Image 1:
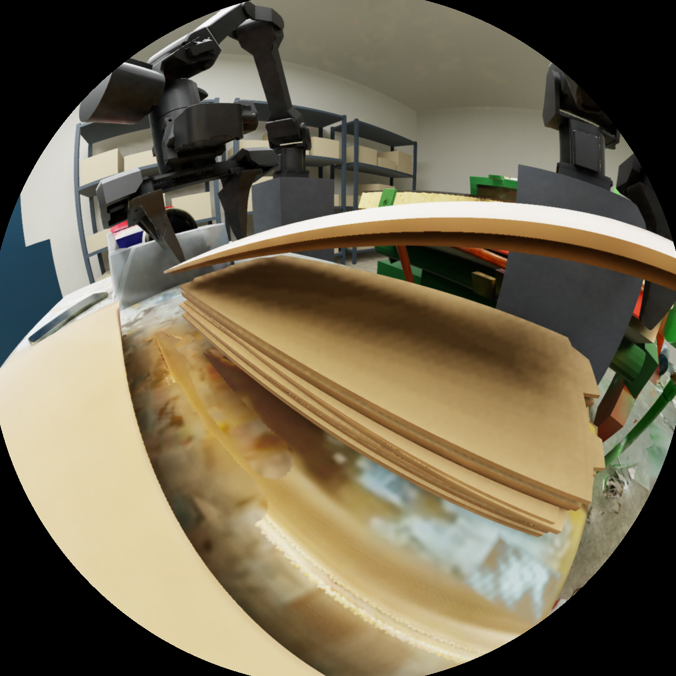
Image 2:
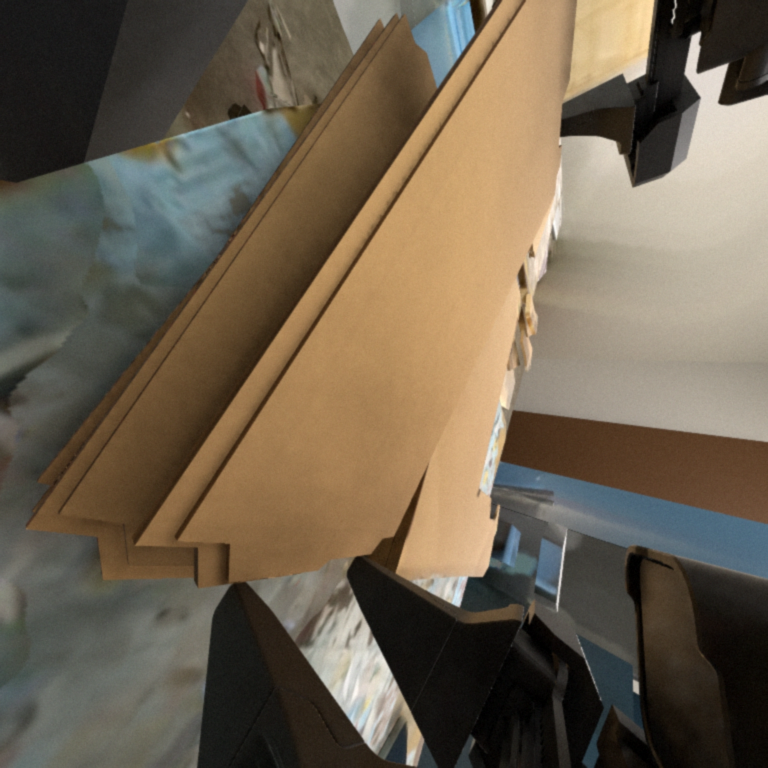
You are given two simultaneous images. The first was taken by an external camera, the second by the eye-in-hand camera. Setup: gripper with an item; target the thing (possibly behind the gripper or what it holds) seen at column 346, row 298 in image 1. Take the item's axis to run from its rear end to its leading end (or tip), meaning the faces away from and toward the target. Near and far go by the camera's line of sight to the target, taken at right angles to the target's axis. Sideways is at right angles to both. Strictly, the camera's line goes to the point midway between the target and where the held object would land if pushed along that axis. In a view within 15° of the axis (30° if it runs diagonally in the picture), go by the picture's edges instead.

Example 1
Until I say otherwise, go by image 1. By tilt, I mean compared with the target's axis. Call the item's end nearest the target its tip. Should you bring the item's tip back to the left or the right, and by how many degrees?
The left, 12°

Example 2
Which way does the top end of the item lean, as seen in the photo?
Left

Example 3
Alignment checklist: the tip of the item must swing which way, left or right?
left

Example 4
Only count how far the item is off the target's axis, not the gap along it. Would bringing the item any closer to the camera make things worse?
Yes
